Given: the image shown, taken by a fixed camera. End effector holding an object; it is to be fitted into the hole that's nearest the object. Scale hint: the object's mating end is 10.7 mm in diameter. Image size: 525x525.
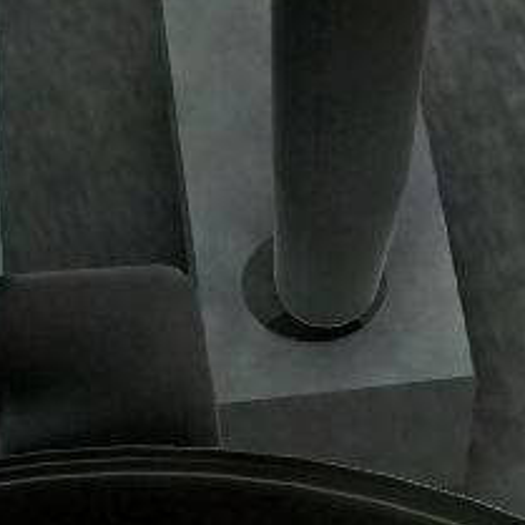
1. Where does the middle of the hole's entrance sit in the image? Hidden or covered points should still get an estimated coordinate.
[313, 282]
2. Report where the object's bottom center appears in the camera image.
[325, 289]
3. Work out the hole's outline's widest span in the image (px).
145
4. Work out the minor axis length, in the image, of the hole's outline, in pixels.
117
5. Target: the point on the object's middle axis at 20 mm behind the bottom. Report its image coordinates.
[338, 177]
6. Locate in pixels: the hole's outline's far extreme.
[314, 223]
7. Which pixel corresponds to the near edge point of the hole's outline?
[313, 344]
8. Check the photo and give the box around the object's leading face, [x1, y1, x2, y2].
[275, 246, 375, 333]
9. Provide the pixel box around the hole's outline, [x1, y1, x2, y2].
[241, 225, 386, 342]
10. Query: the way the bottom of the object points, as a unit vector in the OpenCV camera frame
[0.01, 0.41, 0.91]
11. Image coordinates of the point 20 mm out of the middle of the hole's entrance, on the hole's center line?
[314, 151]
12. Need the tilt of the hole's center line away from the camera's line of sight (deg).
34
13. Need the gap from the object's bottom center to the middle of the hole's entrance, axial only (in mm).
2.6
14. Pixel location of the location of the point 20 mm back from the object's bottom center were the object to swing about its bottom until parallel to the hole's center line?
[327, 156]
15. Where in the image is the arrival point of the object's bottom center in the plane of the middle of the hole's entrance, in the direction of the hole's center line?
[325, 305]
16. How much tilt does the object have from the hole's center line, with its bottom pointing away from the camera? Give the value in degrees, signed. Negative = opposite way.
+6
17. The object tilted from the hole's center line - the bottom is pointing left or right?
left
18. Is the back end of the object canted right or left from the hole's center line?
right
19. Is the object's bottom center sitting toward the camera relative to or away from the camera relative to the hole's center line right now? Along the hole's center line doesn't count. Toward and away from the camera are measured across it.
toward
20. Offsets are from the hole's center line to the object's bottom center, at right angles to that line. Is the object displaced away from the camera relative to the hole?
No
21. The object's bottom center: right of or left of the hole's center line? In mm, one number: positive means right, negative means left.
+1.1
